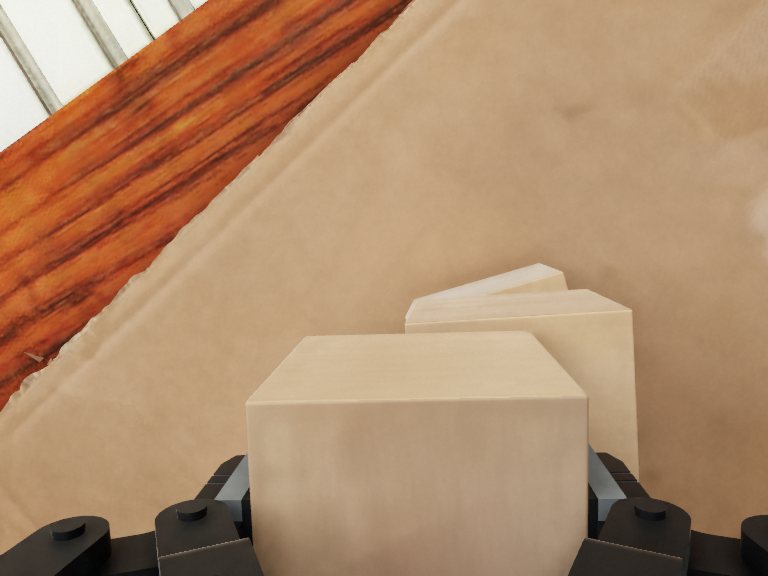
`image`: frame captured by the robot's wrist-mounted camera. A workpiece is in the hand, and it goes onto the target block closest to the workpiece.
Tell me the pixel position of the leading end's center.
(419, 438)

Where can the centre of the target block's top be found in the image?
(522, 423)

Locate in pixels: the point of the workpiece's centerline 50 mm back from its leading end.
(418, 528)

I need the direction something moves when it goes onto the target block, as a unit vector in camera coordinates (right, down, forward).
[0.11, -0.09, 0.99]

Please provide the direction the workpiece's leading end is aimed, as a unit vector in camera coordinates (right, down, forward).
[0.05, -0.12, 0.99]

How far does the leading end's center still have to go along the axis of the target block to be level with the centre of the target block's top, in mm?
3.8 mm

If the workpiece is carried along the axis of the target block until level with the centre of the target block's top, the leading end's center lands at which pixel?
(419, 434)

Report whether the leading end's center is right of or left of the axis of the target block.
left

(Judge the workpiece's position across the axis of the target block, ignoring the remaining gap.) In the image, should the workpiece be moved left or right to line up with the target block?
Right

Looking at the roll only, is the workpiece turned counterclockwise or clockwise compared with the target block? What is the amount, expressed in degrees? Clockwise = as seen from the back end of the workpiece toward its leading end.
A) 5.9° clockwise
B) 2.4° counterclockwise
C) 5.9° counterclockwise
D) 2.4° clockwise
D

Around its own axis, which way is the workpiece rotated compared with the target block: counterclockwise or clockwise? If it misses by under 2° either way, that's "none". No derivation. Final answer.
clockwise

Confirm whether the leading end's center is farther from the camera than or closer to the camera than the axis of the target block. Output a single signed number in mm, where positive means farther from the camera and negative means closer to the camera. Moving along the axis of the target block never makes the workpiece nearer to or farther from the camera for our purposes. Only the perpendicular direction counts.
1.3

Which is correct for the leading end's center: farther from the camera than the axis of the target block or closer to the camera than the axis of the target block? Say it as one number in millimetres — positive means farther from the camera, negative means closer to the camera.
1.3

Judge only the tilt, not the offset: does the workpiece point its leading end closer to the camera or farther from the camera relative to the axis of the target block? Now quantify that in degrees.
closer, 1.7°

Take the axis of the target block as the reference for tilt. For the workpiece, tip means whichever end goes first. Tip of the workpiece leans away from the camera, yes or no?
No

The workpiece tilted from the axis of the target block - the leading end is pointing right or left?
left

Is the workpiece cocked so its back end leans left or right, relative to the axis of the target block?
right

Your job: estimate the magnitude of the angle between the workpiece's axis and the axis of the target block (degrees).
3.4°
